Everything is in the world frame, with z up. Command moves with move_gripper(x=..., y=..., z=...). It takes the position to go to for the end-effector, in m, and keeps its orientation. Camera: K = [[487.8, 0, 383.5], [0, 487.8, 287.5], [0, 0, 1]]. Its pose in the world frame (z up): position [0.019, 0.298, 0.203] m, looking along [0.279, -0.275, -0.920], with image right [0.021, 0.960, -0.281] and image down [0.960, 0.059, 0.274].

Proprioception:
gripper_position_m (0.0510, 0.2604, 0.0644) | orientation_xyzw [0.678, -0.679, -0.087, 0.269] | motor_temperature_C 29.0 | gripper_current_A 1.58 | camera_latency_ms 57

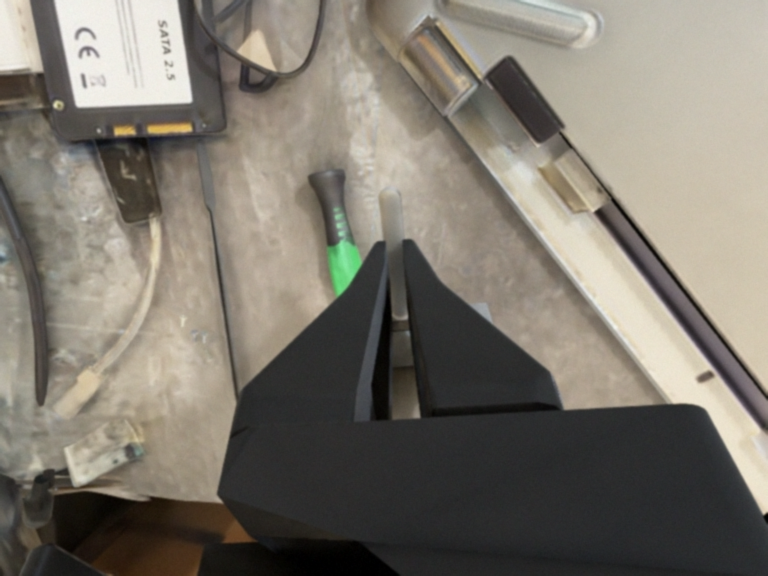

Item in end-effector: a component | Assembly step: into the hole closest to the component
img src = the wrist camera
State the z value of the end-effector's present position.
0.0644

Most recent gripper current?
1.58 A
